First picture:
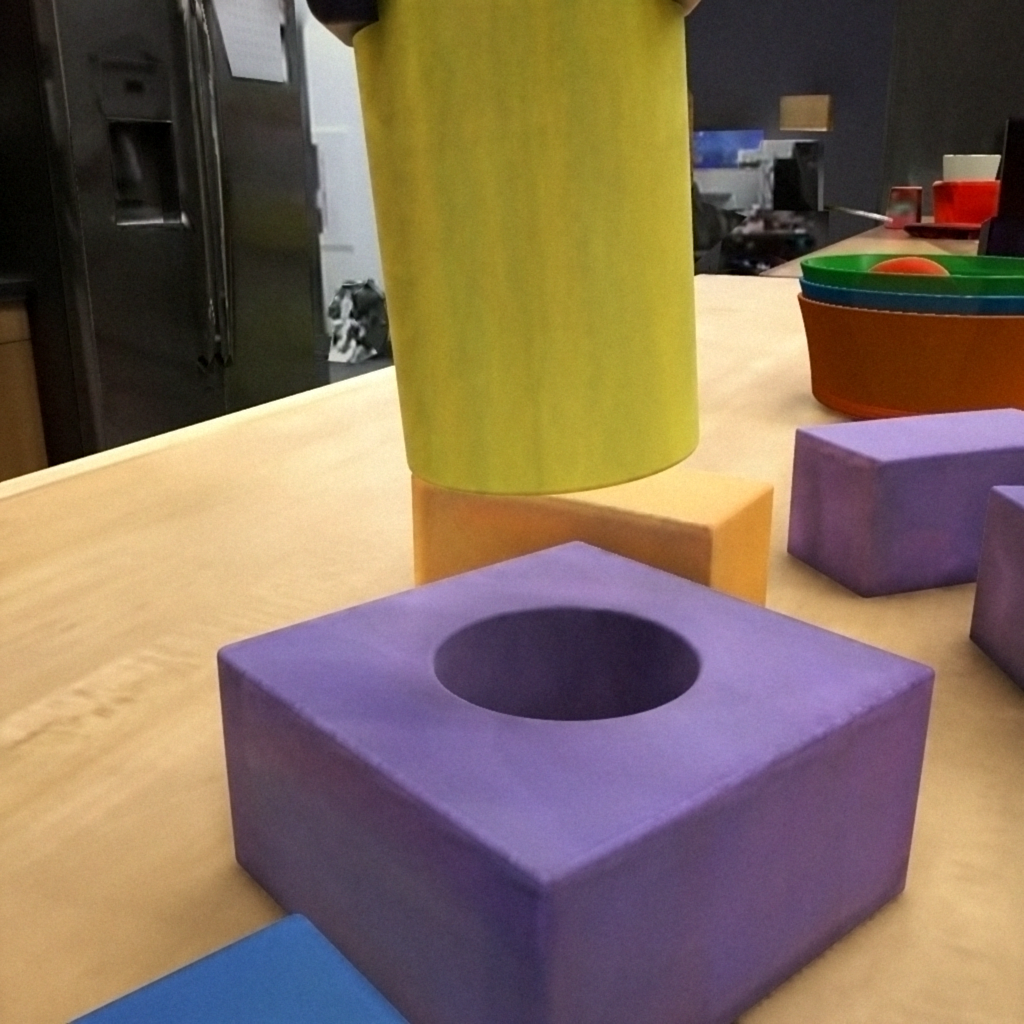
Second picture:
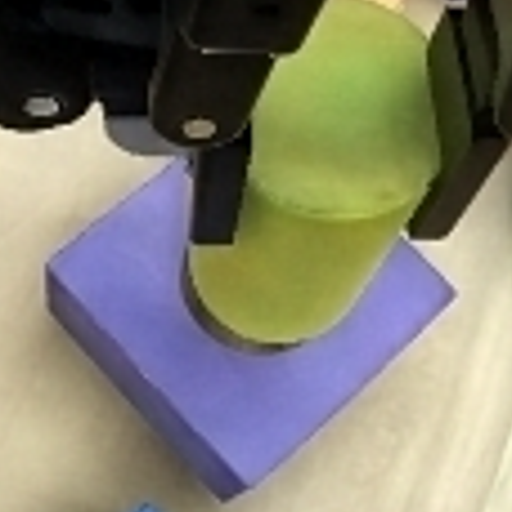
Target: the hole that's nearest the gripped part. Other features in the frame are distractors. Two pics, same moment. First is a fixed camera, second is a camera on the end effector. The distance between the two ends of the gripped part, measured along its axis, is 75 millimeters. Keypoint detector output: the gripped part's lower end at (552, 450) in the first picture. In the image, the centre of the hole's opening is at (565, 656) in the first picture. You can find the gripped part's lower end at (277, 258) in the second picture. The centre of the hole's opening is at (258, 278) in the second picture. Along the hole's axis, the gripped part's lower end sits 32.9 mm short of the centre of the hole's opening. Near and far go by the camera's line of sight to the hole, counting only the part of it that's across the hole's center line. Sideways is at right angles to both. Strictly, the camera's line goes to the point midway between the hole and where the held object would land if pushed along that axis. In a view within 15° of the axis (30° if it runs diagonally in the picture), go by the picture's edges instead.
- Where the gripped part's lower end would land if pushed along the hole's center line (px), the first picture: (550, 677)
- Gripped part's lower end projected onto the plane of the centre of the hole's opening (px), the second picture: (250, 304)
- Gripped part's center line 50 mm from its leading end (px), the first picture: (518, 38)

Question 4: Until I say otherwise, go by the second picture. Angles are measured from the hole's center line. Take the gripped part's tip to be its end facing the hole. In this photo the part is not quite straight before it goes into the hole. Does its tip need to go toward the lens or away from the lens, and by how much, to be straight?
Toward the lens, 4°

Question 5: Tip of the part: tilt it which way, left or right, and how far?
4° to the left

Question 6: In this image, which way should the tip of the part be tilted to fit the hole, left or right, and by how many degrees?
Left, 4 degrees
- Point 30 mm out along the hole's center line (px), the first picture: (568, 458)
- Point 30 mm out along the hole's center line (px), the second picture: (284, 234)
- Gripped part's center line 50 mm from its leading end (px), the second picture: (312, 166)

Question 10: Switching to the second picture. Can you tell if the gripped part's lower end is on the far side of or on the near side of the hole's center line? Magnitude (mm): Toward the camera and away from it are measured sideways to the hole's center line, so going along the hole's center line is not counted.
Near side, 7.0 mm
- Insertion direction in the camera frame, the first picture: [0.00, 0.95, 0.31]
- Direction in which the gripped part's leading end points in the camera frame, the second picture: [0.05, 0.32, 0.95]

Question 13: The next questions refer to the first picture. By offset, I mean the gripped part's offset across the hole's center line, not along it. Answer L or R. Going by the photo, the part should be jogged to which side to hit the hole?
R

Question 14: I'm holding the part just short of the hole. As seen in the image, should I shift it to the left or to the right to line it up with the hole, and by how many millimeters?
To the right, 2.2 mm
